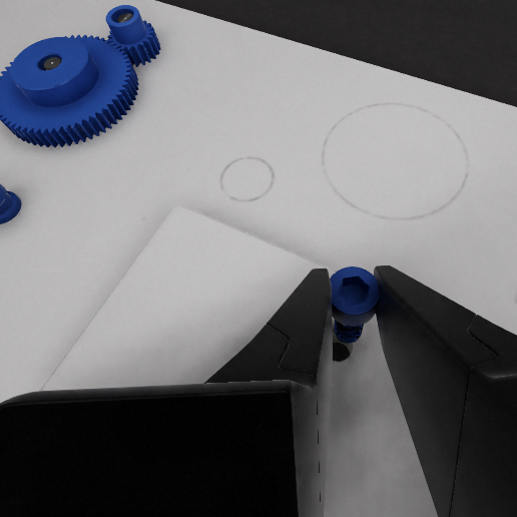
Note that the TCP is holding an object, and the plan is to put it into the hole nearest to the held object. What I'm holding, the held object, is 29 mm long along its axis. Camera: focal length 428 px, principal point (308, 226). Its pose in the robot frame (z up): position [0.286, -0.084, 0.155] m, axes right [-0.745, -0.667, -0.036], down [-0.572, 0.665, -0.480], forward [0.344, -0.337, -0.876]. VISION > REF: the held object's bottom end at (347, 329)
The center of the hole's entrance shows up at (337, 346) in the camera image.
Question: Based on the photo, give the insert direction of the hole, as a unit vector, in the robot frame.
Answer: [0.00, 0.00, -1.00]

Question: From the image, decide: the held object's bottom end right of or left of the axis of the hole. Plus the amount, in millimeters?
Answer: Right, 3.0 mm

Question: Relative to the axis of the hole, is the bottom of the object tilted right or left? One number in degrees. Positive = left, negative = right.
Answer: 0.6

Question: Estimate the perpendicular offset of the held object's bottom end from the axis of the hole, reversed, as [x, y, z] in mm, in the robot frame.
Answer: [-0.1, 4.7, 0.0]

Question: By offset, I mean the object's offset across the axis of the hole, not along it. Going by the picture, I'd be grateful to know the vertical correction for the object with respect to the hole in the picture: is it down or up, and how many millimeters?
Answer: Down, 3.6 mm

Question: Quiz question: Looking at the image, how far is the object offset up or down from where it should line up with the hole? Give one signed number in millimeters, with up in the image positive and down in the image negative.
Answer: +3.6 mm

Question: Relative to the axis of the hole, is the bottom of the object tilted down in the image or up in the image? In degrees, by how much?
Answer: Down, 4.4°

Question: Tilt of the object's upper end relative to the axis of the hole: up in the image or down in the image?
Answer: Up

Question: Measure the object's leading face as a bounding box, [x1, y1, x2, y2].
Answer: [333, 316, 361, 343]

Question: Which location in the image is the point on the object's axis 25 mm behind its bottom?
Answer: (352, 295)

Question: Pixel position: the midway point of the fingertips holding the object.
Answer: (345, 286)

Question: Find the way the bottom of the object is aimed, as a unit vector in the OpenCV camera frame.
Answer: [0.03, 0.55, 0.84]

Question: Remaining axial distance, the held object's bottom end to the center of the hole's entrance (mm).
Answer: Hard to tell when looking along the axis: about 2 to 17 mm. A side view would help.

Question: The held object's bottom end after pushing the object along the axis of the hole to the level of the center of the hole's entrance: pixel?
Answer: (346, 334)

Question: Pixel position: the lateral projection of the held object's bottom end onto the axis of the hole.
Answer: (338, 341)
